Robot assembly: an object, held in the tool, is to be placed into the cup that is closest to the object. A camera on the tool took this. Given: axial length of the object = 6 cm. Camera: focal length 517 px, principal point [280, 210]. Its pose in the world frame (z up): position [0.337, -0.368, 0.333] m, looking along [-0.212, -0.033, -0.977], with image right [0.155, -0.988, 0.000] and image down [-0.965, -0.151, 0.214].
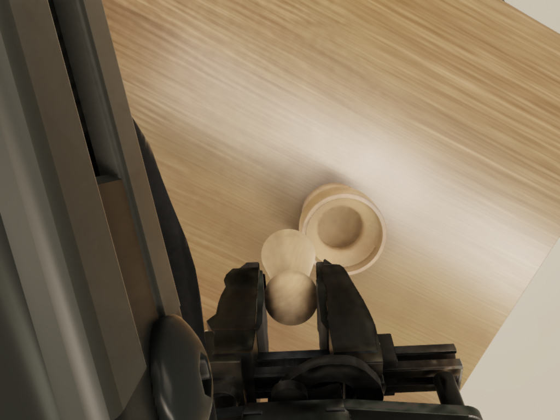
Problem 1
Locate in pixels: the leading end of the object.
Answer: [288, 254]
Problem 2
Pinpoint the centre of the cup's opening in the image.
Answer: [344, 235]
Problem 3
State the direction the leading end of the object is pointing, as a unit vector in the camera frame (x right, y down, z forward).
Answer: [-0.01, -0.23, 0.97]
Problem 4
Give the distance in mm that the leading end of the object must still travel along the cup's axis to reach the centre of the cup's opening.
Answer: 48.2 mm
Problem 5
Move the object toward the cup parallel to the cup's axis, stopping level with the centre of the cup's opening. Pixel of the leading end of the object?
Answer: [286, 228]
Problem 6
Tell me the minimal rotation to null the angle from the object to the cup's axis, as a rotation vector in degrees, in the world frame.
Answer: [0, 1, 0]
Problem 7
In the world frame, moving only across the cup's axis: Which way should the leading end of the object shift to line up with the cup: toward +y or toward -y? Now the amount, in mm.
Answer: 32.0 mm -y
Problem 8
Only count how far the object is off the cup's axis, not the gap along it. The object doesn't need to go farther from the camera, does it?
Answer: Yes, it does.
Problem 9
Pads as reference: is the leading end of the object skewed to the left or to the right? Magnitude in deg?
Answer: 1° left
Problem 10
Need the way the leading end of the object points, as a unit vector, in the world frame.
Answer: [0.02, 0.01, -1.00]
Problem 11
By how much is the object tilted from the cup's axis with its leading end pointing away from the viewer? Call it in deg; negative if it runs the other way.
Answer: -1
